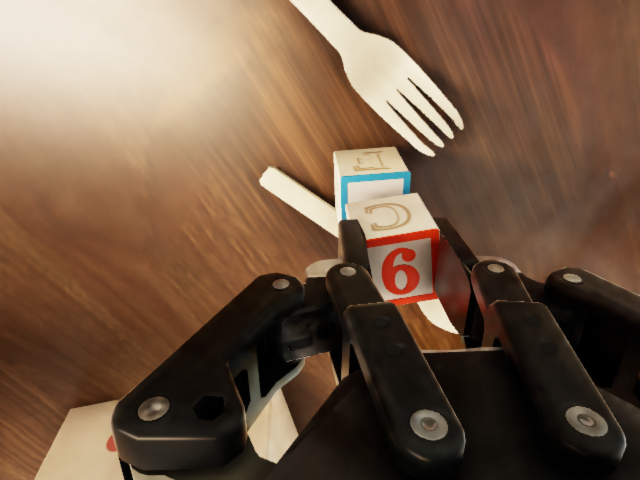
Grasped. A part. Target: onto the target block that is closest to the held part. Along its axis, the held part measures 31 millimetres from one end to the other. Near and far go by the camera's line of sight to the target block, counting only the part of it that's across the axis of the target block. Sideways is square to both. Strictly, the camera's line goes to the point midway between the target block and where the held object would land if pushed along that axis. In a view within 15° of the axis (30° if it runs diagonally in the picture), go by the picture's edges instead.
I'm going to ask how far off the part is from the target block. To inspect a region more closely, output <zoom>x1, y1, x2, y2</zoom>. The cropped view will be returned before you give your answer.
<zoom>280, 130, 460, 310</zoom>
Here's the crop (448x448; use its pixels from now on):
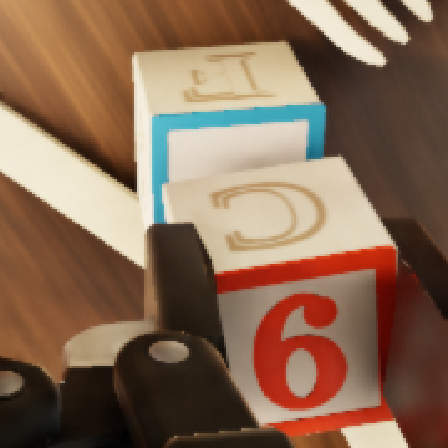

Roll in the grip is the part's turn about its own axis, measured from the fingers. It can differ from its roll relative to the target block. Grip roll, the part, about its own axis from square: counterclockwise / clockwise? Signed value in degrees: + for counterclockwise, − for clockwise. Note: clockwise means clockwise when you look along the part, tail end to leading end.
9.3

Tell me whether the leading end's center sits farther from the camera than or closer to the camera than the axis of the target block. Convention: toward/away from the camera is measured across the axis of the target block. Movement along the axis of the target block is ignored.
farther

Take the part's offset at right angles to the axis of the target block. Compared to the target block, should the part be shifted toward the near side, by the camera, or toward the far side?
Toward the near side, 6.4 mm.

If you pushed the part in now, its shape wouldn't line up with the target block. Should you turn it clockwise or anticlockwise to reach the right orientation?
Turn it clockwise.

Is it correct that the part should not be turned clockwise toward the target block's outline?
No

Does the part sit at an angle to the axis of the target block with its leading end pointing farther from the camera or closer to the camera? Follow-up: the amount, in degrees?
closer, 0.1°

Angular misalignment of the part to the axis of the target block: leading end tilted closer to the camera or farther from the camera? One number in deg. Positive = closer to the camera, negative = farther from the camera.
0.1

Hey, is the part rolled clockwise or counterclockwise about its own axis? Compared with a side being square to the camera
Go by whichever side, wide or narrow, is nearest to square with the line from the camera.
clockwise

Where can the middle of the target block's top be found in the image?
(236, 189)

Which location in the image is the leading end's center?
(259, 249)

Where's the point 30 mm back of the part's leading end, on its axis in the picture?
(292, 353)

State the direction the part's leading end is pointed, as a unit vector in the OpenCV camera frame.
[-0.03, -0.50, 0.86]

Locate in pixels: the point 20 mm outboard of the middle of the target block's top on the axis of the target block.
(255, 245)

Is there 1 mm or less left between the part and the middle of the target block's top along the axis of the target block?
no

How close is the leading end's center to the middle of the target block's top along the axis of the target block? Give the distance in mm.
10.5 mm

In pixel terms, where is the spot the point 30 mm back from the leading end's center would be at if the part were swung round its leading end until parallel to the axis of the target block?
(294, 352)

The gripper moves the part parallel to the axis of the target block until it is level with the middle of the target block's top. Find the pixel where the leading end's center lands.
(249, 219)
